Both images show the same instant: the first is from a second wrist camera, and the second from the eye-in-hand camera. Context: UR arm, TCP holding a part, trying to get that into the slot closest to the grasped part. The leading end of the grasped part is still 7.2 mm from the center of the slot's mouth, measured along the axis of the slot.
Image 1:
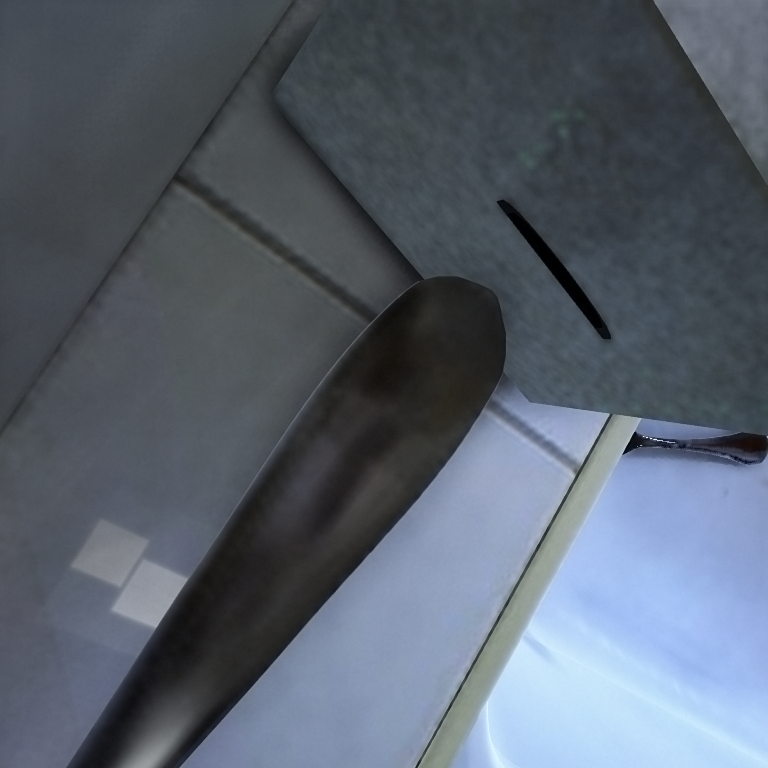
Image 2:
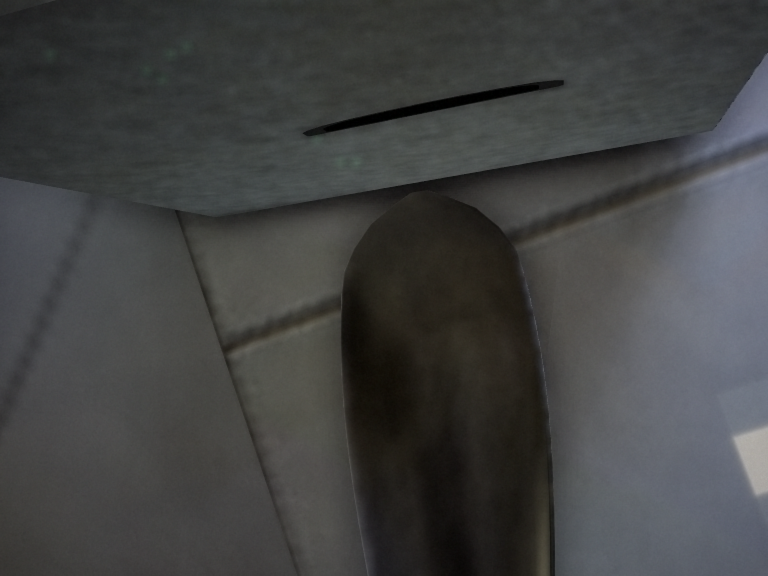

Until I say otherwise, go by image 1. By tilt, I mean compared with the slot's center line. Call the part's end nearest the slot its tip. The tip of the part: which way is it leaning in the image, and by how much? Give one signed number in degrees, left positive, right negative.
4°
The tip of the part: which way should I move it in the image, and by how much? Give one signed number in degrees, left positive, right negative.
-4°
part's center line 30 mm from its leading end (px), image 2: (450, 480)
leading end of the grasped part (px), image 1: (490, 293)
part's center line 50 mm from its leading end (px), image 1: (267, 576)
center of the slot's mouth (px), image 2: (425, 107)
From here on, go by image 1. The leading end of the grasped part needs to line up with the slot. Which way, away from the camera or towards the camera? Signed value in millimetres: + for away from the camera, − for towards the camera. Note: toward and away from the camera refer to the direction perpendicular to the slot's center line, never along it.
-4.8
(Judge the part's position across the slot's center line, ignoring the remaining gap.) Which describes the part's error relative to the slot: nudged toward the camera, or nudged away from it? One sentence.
It's nudged away from the camera.
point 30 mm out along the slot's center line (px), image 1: (421, 427)
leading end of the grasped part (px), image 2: (418, 193)
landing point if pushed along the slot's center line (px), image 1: (520, 259)
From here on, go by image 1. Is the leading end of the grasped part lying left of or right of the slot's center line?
left
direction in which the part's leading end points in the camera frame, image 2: [-0.10, -0.98, 0.17]
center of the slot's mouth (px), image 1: (559, 271)
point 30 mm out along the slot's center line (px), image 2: (464, 413)
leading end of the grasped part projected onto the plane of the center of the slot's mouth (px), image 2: (410, 127)
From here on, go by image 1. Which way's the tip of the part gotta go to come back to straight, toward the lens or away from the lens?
Toward
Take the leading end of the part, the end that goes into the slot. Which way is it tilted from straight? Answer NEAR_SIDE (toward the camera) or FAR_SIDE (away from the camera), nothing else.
FAR_SIDE
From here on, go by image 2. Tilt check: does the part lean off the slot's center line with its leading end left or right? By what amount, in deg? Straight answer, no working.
right, 1°
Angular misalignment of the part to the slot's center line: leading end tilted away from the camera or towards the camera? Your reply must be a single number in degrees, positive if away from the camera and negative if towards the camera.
8
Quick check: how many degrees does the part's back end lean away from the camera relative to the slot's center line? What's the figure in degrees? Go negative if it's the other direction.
-8
